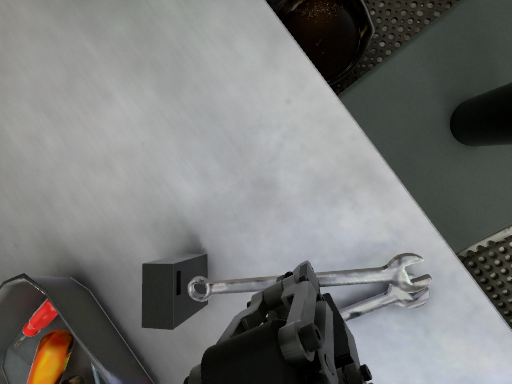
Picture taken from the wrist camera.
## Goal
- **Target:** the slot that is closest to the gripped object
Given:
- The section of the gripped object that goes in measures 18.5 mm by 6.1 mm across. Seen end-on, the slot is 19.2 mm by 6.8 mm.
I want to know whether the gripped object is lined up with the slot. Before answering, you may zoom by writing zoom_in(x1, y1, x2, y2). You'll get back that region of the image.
zoom_in(130, 220, 280, 370)
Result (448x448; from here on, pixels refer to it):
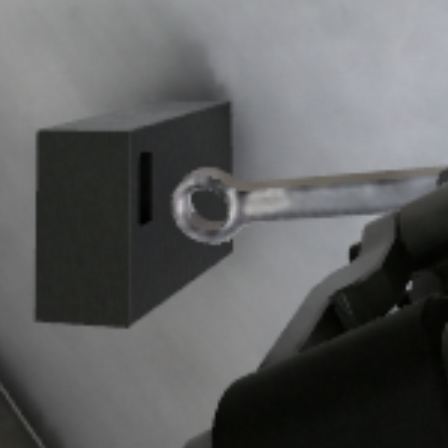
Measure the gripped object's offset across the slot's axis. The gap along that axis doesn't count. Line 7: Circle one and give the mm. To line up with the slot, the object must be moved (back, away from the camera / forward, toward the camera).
Back, away from the camera, 9 mm
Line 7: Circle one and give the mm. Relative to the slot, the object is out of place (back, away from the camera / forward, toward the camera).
Forward, toward the camera, 9 mm
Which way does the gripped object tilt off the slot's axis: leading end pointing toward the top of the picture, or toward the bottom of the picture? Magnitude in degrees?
5.3° down
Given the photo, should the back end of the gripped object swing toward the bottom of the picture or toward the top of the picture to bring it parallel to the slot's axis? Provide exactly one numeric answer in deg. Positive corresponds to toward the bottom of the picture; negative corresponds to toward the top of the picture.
+5.3
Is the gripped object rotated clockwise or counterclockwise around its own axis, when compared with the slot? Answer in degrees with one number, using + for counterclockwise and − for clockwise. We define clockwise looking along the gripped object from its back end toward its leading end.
+17.8
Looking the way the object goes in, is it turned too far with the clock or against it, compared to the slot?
Against it
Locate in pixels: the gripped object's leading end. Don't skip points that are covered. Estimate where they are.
(175, 207)
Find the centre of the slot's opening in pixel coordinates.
(145, 187)
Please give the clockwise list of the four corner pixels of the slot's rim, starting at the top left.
(138, 153), (151, 149), (151, 220), (138, 227)
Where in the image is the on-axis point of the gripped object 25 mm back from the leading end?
(267, 200)
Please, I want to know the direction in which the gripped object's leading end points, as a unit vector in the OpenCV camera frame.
[-0.97, 0.14, 0.21]
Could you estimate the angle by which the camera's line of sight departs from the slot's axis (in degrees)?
60.7
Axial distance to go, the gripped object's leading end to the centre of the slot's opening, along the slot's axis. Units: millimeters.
15 mm
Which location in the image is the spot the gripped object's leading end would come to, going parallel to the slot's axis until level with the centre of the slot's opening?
(124, 206)
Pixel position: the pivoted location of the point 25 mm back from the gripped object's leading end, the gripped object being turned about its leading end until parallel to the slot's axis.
(267, 210)
